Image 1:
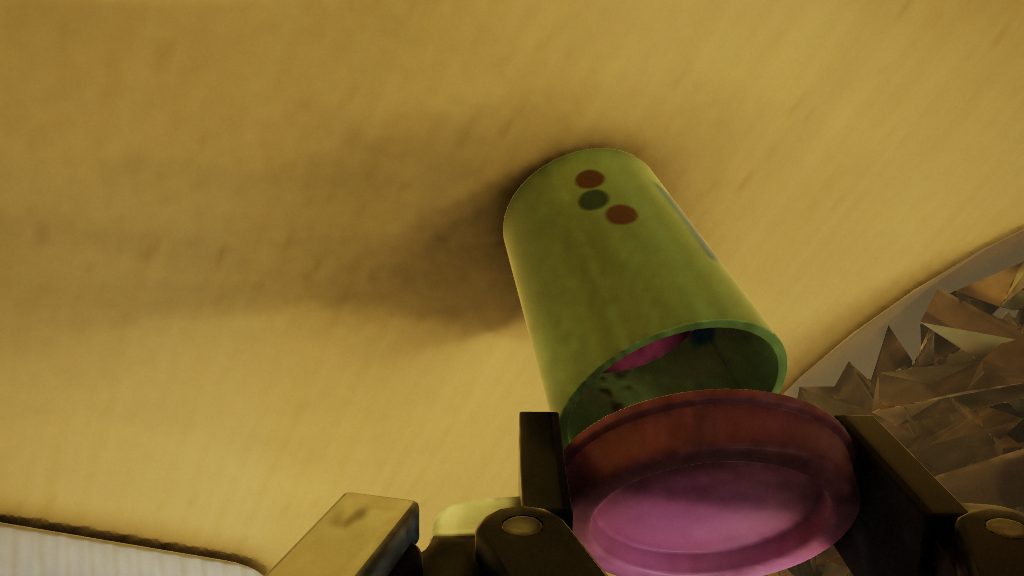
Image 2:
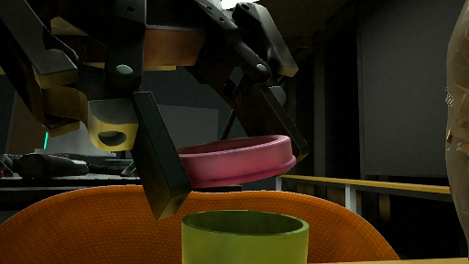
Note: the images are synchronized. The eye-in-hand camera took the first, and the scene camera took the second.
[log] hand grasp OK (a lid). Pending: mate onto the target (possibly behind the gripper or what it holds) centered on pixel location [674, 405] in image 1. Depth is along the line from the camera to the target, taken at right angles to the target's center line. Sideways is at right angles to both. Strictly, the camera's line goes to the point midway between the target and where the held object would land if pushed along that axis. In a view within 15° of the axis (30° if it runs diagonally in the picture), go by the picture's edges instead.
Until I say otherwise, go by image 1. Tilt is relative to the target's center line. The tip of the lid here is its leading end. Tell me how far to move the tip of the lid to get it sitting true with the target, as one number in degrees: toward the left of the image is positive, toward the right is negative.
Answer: 15°
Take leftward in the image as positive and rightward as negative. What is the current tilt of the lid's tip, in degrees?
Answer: -15°
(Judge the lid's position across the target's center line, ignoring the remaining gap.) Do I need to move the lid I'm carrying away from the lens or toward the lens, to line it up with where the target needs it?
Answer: I need to move it away from the lens.
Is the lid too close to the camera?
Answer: Yes.
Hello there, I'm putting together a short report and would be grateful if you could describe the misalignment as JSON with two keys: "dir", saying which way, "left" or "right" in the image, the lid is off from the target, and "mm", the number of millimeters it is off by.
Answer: {"dir": "left", "mm": 0.9}
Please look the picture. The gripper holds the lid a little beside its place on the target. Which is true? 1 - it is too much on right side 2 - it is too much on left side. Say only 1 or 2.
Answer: 2
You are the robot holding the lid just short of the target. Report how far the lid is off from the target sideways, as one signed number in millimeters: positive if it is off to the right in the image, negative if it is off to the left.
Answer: -0.9 mm
